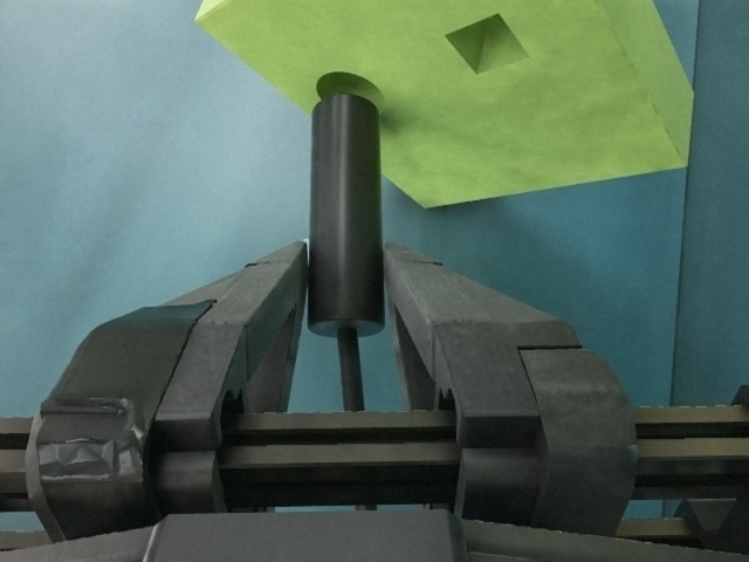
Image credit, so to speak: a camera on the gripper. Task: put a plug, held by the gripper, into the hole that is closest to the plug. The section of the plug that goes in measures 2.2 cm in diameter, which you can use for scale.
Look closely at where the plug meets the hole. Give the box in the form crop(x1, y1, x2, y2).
crop(150, 0, 530, 380)
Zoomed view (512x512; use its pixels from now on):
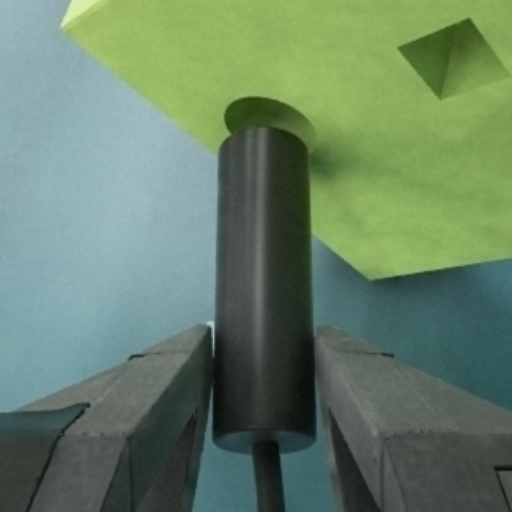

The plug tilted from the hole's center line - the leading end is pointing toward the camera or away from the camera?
Away

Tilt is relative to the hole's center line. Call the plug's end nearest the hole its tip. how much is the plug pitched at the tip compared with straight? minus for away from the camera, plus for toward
-5°

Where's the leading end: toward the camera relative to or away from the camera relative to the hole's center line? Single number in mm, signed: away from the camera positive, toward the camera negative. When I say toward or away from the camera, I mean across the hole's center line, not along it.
2

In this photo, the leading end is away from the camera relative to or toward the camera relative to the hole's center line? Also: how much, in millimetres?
Away, 2 mm

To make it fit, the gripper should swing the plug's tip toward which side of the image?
Right

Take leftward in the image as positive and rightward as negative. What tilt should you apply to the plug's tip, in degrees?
-15°
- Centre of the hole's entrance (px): (270, 129)
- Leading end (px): (263, 153)
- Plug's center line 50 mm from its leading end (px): (264, 345)
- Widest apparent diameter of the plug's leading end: 91 px
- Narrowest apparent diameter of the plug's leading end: 56 px
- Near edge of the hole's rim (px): (279, 100)
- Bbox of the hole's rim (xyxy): [223, 96, 317, 159]
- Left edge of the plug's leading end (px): (218, 147)
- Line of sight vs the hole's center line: 56°
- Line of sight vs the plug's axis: 54°
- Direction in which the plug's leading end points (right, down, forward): [-0.02, -0.94, 0.34]
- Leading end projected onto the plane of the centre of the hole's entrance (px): (269, 135)
